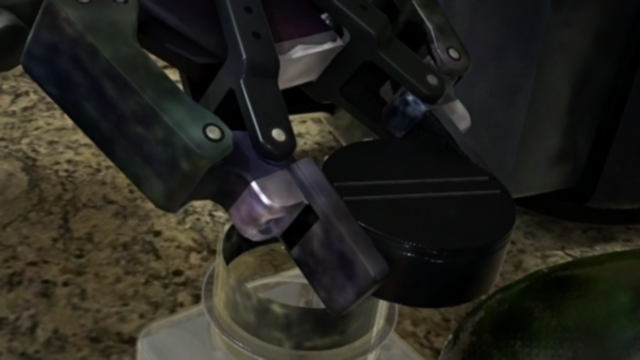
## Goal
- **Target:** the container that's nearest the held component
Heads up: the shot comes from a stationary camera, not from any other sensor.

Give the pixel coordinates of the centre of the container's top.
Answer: (307, 250)
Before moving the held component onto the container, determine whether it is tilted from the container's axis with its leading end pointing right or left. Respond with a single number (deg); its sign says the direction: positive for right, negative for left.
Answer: -2.4
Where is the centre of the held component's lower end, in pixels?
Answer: (403, 246)
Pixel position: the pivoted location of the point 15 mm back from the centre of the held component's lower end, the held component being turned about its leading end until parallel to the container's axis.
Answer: (412, 203)
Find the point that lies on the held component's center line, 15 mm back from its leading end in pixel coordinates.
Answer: (415, 202)
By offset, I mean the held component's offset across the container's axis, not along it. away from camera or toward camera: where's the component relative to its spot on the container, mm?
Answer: away from camera, 6.9 mm
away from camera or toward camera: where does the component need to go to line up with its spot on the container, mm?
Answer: toward camera, 6.9 mm
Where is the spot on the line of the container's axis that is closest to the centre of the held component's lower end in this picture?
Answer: (308, 243)
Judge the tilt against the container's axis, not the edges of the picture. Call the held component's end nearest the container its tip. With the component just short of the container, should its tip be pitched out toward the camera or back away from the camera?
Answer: Back away from the camera
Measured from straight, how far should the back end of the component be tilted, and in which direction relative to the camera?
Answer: 2.3°, toward the camera
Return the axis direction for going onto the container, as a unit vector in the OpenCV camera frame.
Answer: [-0.12, 0.83, 0.54]
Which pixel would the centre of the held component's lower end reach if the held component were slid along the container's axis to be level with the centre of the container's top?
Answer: (401, 253)
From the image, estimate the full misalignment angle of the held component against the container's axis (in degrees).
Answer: 3.3
